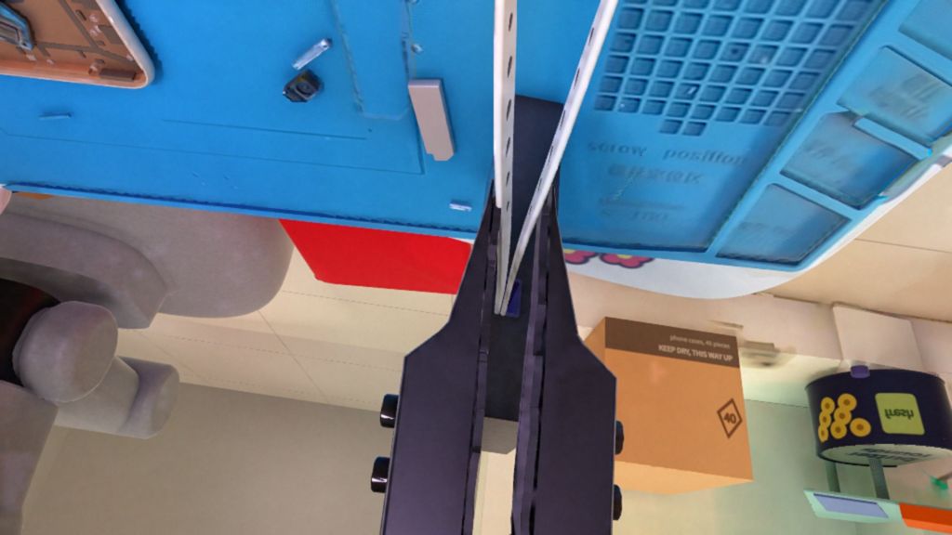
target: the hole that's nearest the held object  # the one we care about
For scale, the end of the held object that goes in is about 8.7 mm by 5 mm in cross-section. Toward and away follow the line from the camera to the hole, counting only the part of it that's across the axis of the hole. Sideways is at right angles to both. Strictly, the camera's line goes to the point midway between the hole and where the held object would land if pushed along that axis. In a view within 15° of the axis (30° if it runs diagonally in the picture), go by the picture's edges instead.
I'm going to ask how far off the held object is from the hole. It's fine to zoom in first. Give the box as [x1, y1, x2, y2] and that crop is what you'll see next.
[450, 240, 570, 360]
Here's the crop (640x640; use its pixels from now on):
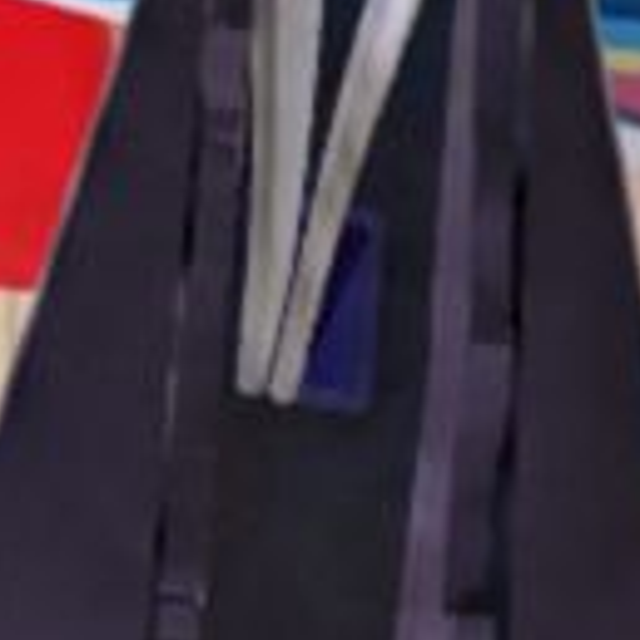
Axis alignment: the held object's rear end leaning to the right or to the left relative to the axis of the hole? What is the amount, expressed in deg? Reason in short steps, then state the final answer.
Leading end at (280, 331)
20 mm back along its center line: (317, 130)
If it were straight, that would be at (365, 150)
The difference has a component of 52.4 px to the left
At about 23.31 px/mm, that's 52.4 / 23.31 = 2.2 mm
Its rear end leans asin(2.2 / 20) = 6° that way, so its leading end points to the right
Answer: 6° left
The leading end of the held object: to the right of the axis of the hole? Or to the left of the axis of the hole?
left
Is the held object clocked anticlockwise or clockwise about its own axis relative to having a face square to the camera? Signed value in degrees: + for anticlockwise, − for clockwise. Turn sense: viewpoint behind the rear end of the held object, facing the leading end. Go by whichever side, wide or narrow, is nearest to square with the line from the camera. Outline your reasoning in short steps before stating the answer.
Across its leading end, its midline runs from (250, 324) to (309, 338)
Square to the camera, that would run from (250, 325) to (309, 336)
So it's rolled about 3° clockwise
Answer: -3
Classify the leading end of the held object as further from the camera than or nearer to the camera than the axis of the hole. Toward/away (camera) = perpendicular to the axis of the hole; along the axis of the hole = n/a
nearer
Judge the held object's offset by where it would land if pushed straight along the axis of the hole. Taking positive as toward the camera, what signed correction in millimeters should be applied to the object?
-4.0 mm
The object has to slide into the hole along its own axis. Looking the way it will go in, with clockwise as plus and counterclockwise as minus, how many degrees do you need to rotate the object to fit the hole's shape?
-7°
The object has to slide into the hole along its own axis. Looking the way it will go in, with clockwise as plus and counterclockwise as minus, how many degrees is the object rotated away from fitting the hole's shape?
+7°
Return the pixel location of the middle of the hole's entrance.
(310, 300)
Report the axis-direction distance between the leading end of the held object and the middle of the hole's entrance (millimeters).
3.4
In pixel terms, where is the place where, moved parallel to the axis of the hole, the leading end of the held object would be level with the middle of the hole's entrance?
(267, 358)
